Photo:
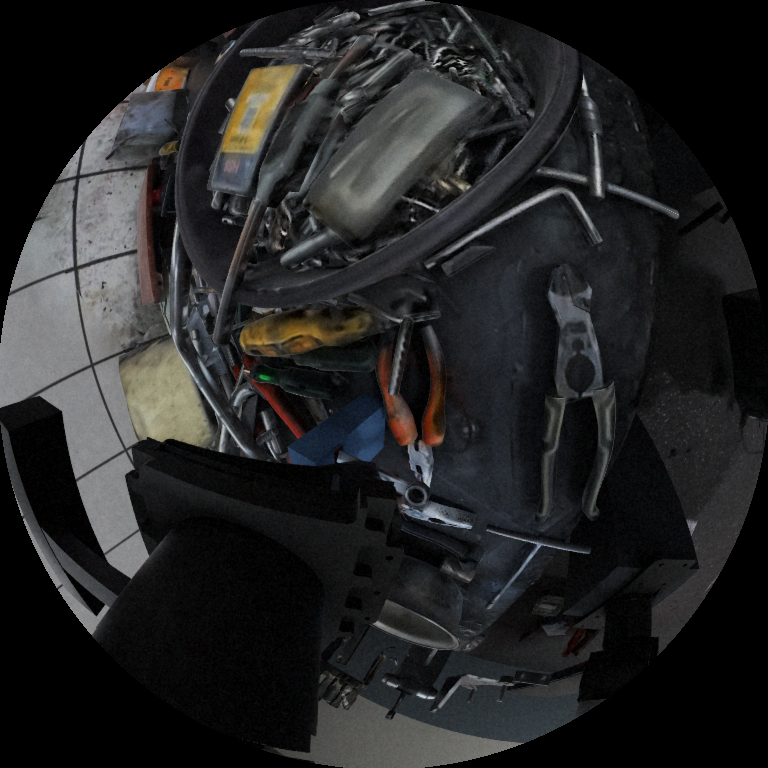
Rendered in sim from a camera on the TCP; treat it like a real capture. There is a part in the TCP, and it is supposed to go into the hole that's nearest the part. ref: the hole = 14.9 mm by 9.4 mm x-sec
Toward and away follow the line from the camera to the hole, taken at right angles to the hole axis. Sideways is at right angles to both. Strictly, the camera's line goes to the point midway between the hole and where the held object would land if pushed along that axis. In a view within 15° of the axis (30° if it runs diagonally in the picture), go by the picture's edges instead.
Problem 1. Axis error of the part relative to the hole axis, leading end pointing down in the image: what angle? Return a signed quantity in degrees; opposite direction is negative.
-1.3
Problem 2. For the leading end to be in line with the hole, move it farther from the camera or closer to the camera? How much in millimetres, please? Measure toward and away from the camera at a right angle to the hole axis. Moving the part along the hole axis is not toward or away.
farther, 5 mm
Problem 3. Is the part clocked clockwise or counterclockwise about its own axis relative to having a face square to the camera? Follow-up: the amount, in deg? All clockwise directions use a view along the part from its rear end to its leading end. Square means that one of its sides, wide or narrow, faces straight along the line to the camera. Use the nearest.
Unclear from this view: somewhere between 4.0° counterclockwise and 40.0° counterclockwise. I'd look again from closer, or from another side.
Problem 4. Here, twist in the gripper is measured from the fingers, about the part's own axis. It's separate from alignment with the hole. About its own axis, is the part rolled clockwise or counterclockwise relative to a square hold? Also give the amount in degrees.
Unclear from this view: somewhere between 19.0° clockwise and 17.0° counterclockwise. I'd look again from closer, or from another side.
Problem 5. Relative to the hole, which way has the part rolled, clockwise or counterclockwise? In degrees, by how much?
Hard to tell from this view: probably between 33.0° clockwise and 3.0° counterclockwise. I'd look again from closer, or from another side.
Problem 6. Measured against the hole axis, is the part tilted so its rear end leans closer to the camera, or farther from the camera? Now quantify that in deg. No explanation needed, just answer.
farther, 5.1°
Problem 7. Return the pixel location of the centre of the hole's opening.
x=339, y=457
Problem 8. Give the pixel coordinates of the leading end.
x=339, y=455
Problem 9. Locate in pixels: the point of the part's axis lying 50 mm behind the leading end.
x=405, y=488
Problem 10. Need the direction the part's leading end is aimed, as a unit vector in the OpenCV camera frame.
[-0.88, -0.33, 0.35]
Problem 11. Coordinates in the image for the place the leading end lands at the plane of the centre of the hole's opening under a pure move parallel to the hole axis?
x=336, y=454
